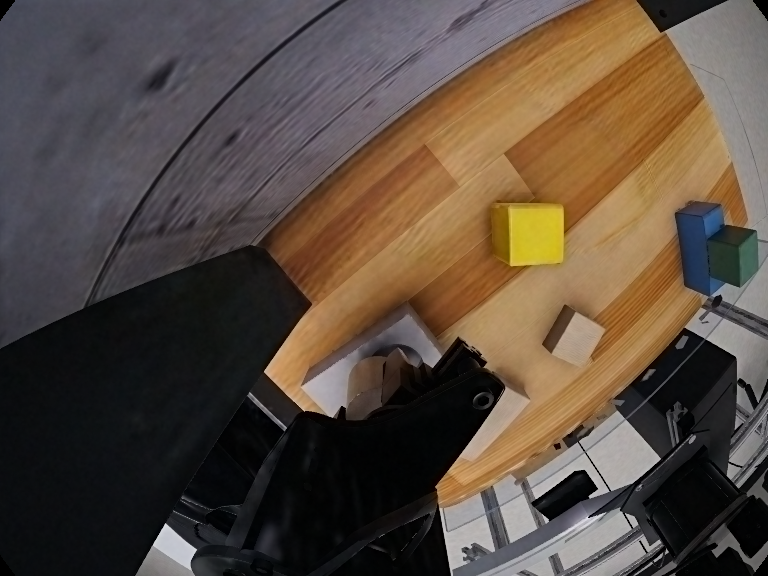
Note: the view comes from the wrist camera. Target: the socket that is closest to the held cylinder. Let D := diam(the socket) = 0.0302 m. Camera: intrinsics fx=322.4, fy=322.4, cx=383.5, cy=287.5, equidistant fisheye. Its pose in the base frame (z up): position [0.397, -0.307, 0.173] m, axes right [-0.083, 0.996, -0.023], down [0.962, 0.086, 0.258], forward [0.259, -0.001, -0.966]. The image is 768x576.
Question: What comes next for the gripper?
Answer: Tilt the held cylinder's rear end 5 degrees left, pivoting on its leading end. Move the held cylinder 10 mm right and 2 mm toward the camera. Then guide it straight in.
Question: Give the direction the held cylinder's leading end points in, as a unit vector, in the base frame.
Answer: [0.03, -0.08, -1.00]
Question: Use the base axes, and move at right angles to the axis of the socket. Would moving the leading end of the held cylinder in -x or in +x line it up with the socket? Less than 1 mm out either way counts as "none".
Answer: -x
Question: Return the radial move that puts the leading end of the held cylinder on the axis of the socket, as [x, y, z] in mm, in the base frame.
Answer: [-2.2, 9.5, 0.0]
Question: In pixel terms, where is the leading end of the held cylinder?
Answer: (377, 381)
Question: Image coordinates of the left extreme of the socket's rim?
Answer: (367, 368)
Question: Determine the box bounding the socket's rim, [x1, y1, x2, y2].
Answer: [367, 344, 424, 392]
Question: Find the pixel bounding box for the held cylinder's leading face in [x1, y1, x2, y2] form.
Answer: [348, 356, 405, 405]
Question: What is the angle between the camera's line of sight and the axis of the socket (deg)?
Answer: 29 degrees
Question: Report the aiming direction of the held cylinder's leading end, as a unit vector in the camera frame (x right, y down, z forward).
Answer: [-0.06, -0.24, 0.97]
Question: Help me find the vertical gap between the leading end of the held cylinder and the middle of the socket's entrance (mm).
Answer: 10 mm
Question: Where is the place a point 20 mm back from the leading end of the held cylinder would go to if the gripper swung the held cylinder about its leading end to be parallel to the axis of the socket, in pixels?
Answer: (375, 404)
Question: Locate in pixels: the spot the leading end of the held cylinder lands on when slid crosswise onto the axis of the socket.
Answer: (396, 379)
